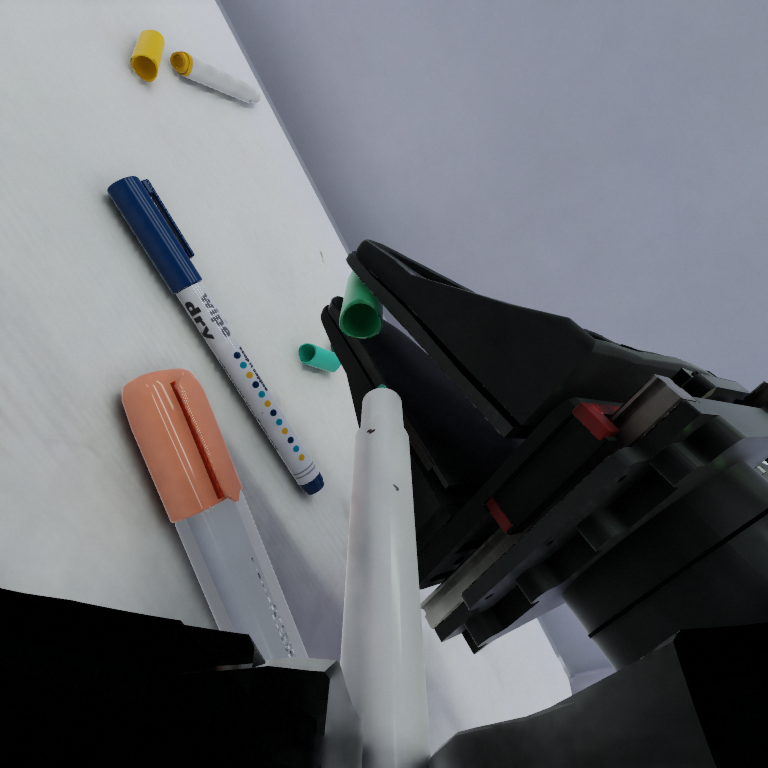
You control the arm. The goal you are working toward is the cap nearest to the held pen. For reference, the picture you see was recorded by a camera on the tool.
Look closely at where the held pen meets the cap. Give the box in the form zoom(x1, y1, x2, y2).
zoom(240, 210, 500, 470)
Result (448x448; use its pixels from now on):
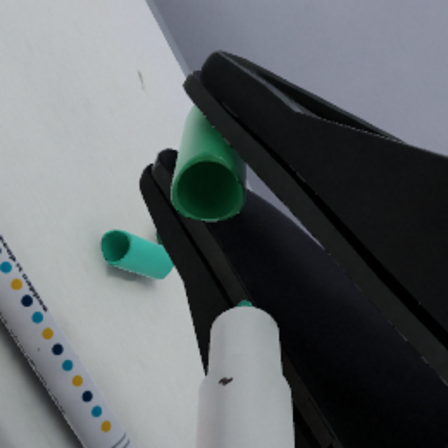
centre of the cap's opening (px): (208, 190)
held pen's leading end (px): (244, 302)
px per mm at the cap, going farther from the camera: 5.8
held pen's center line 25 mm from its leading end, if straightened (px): (243, 415)
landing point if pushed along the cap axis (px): (245, 240)

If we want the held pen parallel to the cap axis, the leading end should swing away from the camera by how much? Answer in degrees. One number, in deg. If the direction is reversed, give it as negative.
5

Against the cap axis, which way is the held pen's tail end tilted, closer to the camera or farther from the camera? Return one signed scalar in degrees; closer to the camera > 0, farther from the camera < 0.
-5

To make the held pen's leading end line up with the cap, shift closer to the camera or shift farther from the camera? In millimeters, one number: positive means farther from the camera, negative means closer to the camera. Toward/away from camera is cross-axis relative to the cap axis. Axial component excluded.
-8
